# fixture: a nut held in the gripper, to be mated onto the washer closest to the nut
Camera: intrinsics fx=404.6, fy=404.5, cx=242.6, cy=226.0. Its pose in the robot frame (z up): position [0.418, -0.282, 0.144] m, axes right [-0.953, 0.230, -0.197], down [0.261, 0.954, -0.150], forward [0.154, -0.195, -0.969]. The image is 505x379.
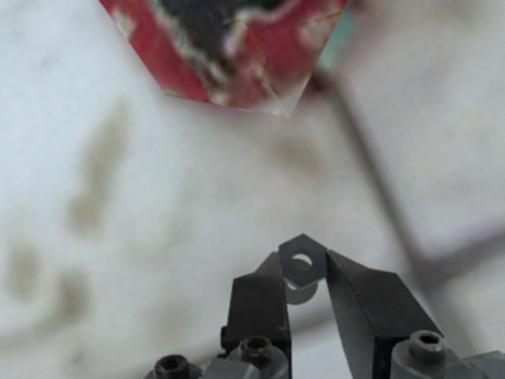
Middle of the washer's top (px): (294, 281)
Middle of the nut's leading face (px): (300, 265)
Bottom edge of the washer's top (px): (295, 305)
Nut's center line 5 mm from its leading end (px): (301, 261)
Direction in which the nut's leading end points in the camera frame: [0.06, 0.30, 0.95]

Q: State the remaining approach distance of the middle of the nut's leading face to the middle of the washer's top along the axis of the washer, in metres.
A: Can't tell exactly when looking along the axis: about 0.0040 to 0.0190 m. A side view would settle it.
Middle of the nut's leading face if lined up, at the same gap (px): (292, 281)
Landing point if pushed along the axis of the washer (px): (302, 266)

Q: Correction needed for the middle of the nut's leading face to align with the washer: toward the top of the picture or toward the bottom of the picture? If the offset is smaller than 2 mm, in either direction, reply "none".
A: Down

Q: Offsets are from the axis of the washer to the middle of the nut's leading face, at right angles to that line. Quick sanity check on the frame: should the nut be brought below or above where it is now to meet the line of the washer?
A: Below

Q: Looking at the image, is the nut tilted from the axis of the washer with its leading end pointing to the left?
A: Yes

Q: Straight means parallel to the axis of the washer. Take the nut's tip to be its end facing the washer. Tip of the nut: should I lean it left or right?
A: Right.

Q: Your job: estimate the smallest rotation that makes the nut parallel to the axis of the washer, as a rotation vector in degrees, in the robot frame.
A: [-7, 10, 0]

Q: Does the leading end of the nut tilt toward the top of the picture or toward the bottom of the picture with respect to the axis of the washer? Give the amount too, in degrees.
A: 8.8° down

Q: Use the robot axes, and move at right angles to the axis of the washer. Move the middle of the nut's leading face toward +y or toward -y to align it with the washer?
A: +y

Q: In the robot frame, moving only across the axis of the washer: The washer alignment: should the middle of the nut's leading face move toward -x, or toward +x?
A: +x

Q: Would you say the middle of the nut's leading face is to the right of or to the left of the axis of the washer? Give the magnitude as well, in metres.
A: 0.0027 m right

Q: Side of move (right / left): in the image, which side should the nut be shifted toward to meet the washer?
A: Left
